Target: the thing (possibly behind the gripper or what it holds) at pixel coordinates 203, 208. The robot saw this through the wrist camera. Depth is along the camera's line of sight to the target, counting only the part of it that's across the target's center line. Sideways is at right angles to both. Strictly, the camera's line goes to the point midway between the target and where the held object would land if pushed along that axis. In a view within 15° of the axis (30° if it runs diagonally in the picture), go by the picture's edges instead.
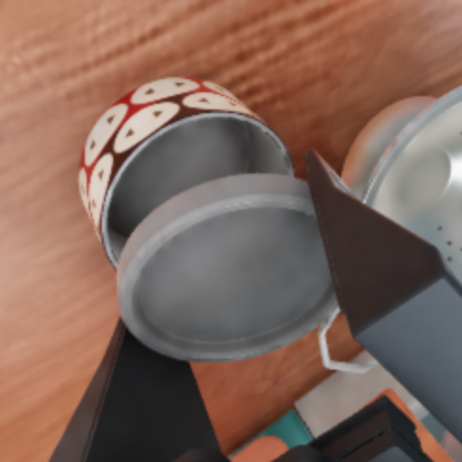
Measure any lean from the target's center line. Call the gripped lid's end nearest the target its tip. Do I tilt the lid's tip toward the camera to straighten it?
No.
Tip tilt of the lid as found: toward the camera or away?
As found, the tip is tilted 7° toward the camera.
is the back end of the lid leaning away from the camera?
yes
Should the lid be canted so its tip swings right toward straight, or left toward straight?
Left
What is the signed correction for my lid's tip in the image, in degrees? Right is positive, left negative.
-17°
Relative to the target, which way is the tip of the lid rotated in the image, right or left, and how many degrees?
Right, 17 degrees
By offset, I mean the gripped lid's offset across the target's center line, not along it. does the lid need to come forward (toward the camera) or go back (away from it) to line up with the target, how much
forward, 7.3 mm
